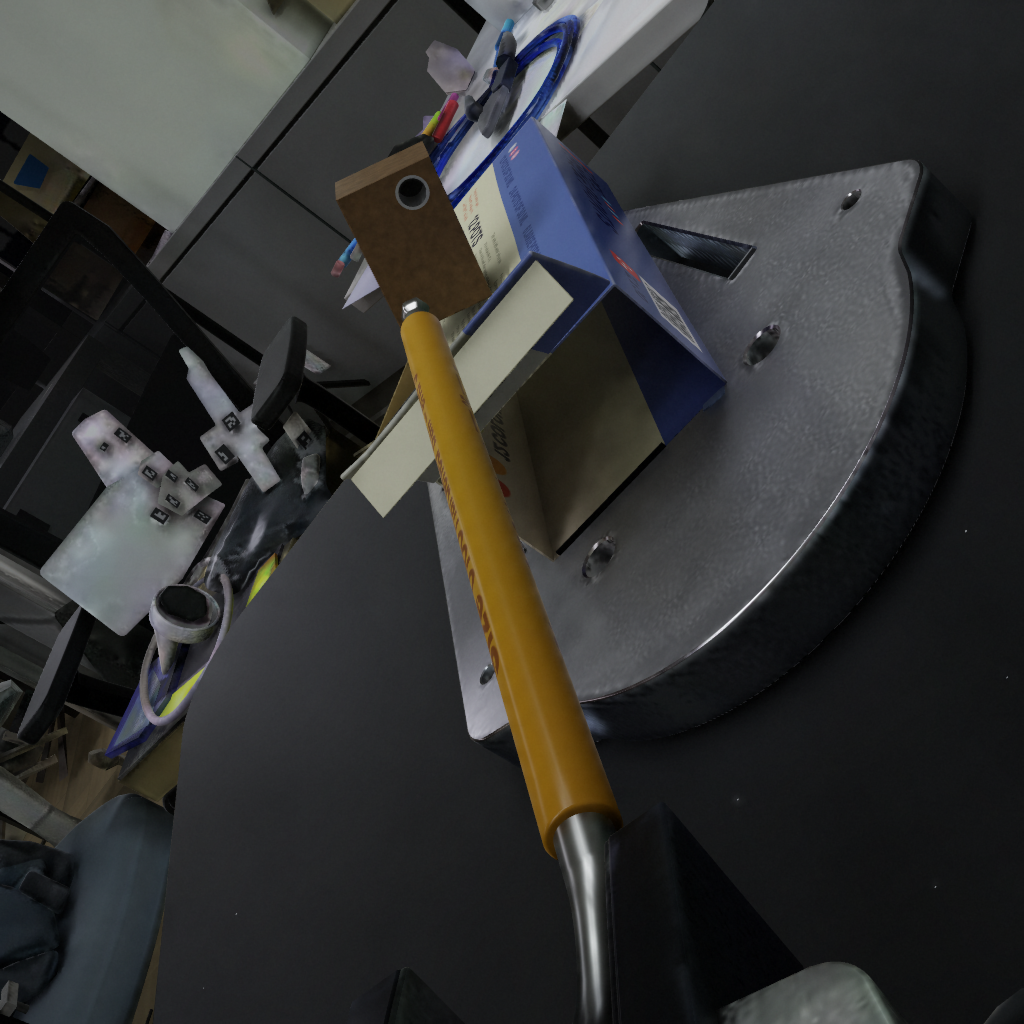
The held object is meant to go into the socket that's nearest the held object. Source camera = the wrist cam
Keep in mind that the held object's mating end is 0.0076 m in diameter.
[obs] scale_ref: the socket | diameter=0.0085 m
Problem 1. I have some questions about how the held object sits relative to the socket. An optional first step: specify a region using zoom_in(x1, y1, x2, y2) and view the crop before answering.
zoom_in(210, 80, 550, 420)
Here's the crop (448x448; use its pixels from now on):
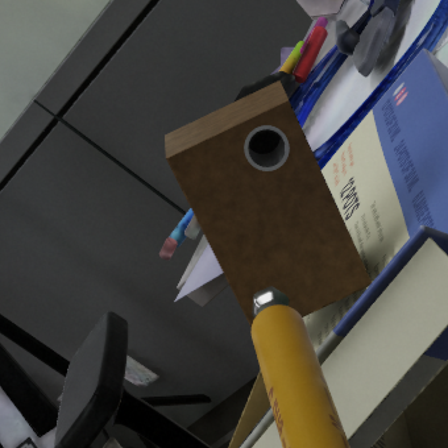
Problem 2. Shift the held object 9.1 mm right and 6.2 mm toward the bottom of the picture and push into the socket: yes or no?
No. Swing the held object's tail end 2 deg left and 4 deg toward the top of the picture, pivoting on its leading end. Then make that move, and guide it straight in.
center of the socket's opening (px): x=266, y=148
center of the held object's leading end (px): x=268, y=301
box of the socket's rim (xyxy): [248, 129, 285, 167]
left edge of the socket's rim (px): x=248, y=148
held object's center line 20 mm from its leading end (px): x=285, y=352
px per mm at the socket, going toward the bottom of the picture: 4.4
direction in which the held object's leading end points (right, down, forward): [-0.18, -0.49, 0.85]
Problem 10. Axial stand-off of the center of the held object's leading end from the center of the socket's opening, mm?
Can't tell exactly when looking along the axis: roughly 121 to 159 mm. A look from the side would help.
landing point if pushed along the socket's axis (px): x=225, y=121
